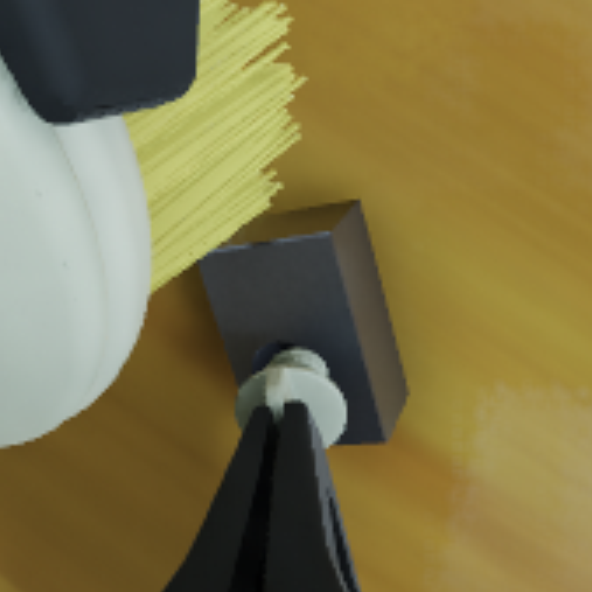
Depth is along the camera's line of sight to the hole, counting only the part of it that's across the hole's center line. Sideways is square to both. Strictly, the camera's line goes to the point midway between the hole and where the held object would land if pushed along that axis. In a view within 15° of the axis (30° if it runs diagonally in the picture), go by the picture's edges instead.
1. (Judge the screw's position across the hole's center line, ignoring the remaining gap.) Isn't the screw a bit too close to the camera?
Yes

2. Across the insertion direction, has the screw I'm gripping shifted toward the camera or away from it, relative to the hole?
It has shifted toward the camera.

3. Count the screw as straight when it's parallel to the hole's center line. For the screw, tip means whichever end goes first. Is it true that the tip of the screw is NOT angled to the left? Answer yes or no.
no

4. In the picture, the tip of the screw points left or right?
left

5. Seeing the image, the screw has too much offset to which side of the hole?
The right

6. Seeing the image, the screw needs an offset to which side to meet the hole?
The left
